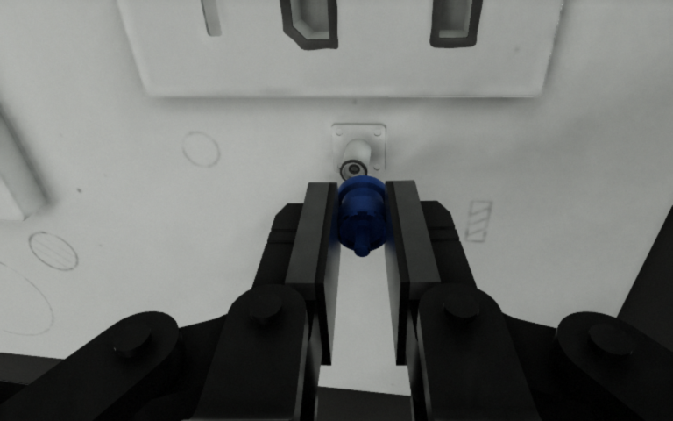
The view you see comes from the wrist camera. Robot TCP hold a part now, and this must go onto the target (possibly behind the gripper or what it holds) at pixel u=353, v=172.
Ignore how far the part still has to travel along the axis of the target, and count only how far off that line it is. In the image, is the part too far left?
No
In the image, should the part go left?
Yes
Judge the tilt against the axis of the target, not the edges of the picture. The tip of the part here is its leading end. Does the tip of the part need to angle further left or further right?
Further right
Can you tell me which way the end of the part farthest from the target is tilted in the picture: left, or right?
Right
